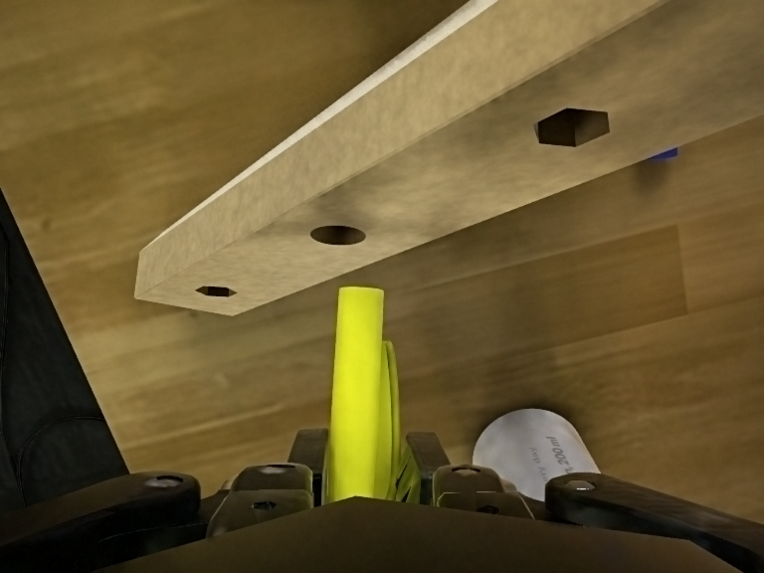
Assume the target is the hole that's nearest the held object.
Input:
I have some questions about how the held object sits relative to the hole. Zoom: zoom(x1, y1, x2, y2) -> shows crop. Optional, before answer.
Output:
zoom(220, 170, 490, 440)
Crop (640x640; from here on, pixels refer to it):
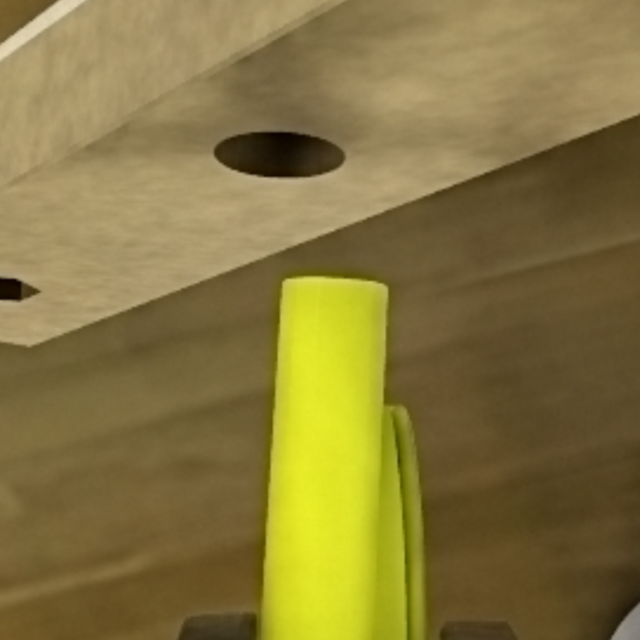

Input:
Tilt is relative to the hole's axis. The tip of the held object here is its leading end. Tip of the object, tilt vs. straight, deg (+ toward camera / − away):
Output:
10°

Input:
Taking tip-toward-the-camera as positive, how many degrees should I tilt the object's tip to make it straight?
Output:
-10 degrees

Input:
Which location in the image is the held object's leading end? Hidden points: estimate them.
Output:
[335, 282]

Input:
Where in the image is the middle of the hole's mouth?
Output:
[279, 155]

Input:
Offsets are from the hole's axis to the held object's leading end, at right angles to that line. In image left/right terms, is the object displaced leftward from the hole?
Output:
No

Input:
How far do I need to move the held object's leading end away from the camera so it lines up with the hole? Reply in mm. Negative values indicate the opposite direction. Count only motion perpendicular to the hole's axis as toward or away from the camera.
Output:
4

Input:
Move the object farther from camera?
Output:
Yes

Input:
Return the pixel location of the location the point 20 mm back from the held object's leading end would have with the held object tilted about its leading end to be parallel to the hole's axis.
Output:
[329, 480]

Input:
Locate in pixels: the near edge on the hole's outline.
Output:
[279, 131]

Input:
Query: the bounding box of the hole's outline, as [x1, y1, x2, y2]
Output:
[213, 131, 345, 178]

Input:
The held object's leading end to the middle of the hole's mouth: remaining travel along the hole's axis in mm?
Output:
15 mm

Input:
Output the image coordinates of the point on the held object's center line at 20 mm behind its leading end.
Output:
[326, 482]
